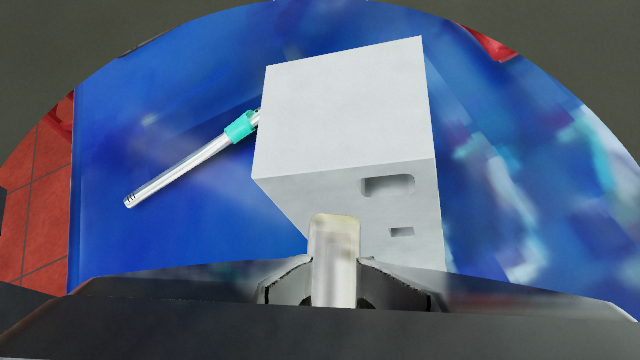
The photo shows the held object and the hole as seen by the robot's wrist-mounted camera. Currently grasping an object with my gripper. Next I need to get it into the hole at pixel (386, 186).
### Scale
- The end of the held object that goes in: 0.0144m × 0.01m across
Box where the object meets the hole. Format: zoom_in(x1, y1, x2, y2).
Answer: zoom_in(220, 50, 530, 360)
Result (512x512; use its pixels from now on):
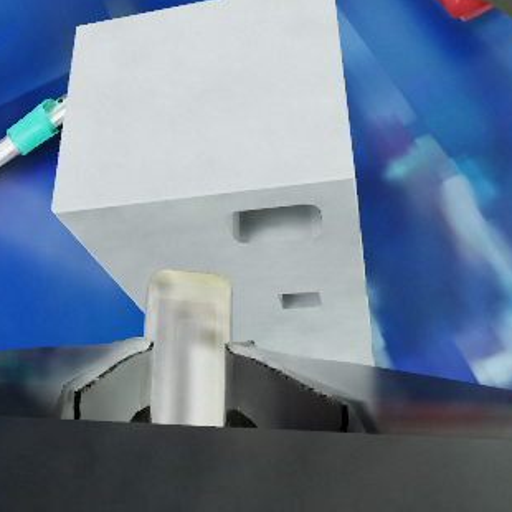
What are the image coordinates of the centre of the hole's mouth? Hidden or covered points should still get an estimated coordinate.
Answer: (275, 224)
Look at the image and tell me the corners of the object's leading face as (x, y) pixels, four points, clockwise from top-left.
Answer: (154, 263), (233, 271), (221, 288), (146, 281)
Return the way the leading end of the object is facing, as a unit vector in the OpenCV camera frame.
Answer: [0.05, -0.91, 0.42]
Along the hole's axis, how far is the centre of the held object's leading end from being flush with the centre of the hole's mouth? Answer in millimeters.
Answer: 16 mm
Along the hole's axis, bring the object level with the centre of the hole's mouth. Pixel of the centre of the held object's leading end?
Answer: (190, 200)
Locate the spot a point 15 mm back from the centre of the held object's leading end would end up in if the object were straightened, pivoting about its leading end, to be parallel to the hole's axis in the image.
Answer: (187, 358)
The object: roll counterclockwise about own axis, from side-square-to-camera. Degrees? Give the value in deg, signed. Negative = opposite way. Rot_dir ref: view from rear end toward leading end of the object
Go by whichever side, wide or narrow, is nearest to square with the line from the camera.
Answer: -10
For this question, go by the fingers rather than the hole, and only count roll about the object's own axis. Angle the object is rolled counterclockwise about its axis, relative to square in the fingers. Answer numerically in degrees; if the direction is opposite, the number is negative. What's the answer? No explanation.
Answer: -9
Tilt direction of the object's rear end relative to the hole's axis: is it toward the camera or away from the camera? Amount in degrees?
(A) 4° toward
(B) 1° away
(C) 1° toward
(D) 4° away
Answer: D
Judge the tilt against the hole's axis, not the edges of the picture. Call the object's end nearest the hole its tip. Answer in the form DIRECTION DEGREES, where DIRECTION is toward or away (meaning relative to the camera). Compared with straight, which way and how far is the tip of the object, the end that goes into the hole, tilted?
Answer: toward 4
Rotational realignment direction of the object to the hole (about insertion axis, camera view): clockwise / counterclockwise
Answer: counterclockwise
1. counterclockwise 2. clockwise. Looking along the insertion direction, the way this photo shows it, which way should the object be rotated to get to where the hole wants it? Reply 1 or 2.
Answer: 1
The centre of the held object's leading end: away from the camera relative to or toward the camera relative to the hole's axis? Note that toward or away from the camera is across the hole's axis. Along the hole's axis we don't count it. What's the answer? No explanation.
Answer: Toward
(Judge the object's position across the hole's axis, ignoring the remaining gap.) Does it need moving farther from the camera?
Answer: Yes.
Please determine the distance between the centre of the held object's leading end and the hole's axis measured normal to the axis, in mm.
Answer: 19
